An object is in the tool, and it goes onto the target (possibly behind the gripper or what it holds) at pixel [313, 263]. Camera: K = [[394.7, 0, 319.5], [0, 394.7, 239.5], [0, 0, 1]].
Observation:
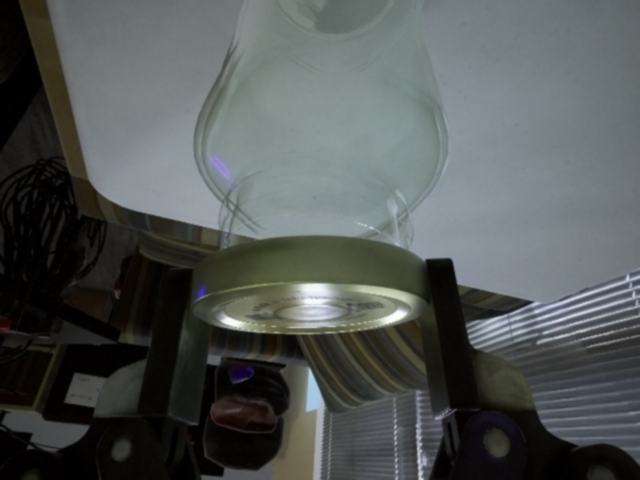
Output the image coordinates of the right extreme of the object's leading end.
(422, 277)
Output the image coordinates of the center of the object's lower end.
(311, 278)
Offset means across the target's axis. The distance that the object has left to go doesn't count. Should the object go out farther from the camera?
Yes
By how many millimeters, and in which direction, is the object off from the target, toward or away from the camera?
2.6 mm toward the camera
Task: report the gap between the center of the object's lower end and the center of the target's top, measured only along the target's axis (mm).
6.2
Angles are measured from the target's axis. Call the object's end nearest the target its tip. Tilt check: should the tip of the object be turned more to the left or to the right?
right
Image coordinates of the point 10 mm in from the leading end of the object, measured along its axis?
(311, 313)
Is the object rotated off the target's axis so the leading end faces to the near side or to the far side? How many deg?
7° to the near side
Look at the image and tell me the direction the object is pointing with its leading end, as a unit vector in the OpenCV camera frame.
[-0.02, -0.92, 0.38]
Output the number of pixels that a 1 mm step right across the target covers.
3.3
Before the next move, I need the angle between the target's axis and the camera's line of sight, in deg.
63
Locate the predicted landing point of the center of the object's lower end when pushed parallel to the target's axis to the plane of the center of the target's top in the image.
(312, 259)
